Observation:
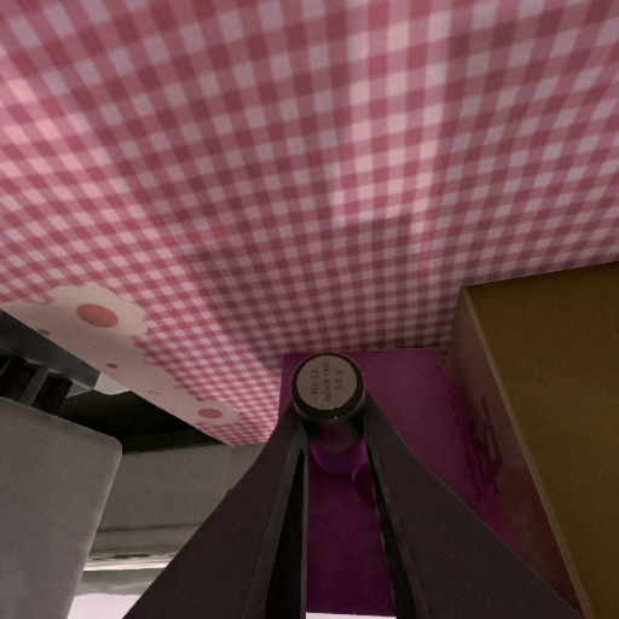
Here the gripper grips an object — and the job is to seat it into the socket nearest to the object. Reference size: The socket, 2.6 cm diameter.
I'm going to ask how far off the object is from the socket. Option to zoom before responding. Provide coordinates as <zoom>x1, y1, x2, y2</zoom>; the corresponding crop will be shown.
<zoom>250, 330, 510, 590</zoom>
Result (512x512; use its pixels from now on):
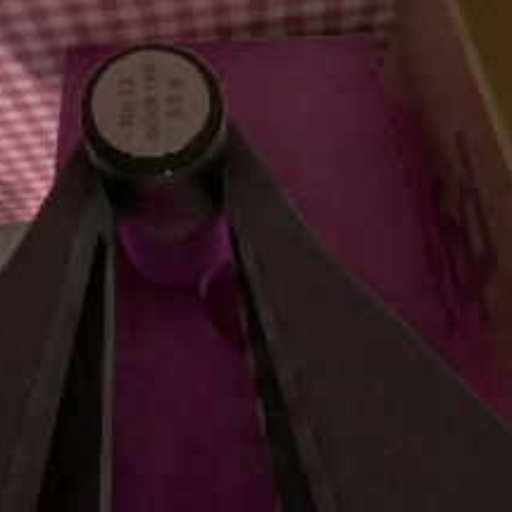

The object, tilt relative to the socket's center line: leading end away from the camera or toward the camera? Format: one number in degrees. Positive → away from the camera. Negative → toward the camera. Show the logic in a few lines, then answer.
If it were straight, the object would be seen about 17° from end-on
It's seen about 19° from end-on
Its rear end leans 19 - 17 = 2° away from the camera, so its leading end points toward the camera
Answer: -2

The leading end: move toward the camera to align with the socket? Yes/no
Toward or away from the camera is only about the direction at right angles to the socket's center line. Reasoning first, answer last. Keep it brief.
Leading end at (174, 229), socket at (267, 283)
Gap along the axis ≈ 1.9 mm
Pushed straight in, it lands at (174, 232)
Its miss has a component of 41.8 px away from the camera
Scale that way ≈ 5.28 px/mm
Offset = 41.8 / 5.28 = 7.9 mm
Answer: yes

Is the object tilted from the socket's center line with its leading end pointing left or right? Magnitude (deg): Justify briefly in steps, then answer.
Leading end at (174, 229)
50 mm back along its center line: (152, 111)
If it were straight, that would be at (158, 119)
The difference has a component of 7.0 px left
At about 6.82 px/mm, that's 7.0 / 6.82 = 1.0 mm
Its rear end leans asin(1.0 / 50) = 1° that way, so its leading end points right
Answer: right, 1°
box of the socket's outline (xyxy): [200, 215, 337, 362]
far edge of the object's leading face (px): (177, 179)
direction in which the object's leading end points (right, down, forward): [0.13, 0.66, 0.74]
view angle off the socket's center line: 14°
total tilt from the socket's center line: 2°
